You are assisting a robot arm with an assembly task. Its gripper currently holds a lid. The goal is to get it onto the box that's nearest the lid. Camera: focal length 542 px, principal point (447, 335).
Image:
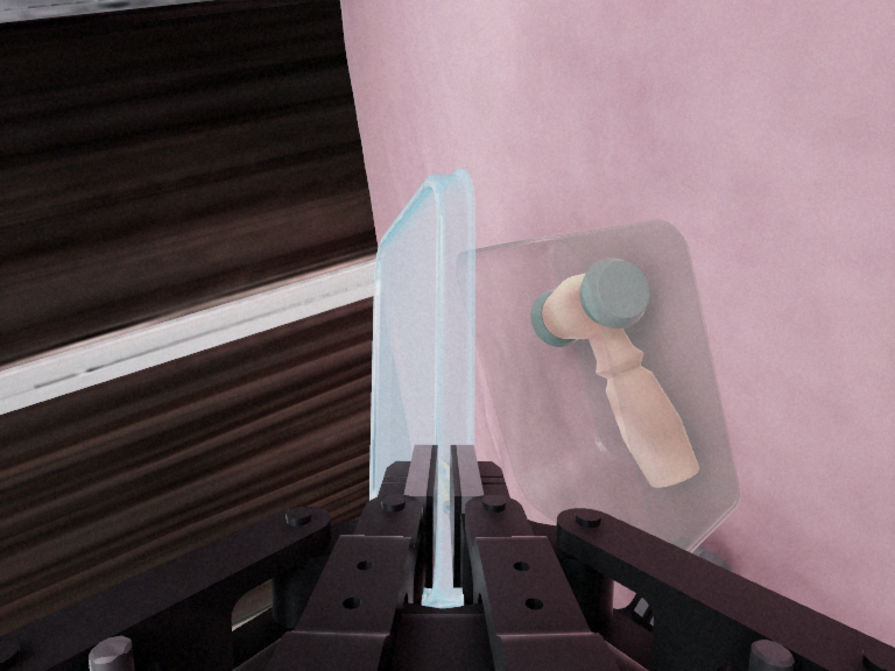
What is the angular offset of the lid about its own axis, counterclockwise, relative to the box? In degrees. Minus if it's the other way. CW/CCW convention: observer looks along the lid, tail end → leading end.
10

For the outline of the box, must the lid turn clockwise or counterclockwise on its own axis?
Clockwise

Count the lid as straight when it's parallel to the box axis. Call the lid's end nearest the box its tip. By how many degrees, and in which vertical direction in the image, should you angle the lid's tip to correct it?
22° up

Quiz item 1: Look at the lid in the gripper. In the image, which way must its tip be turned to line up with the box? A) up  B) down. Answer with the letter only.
A

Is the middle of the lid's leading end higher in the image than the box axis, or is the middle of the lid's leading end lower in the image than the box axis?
Higher

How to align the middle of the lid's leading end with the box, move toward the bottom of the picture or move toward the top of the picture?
Down
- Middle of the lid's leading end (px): (422, 384)
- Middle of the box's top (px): (543, 400)
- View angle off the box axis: 65°
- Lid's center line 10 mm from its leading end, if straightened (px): (399, 393)
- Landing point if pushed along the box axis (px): (517, 345)
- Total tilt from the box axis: 22°
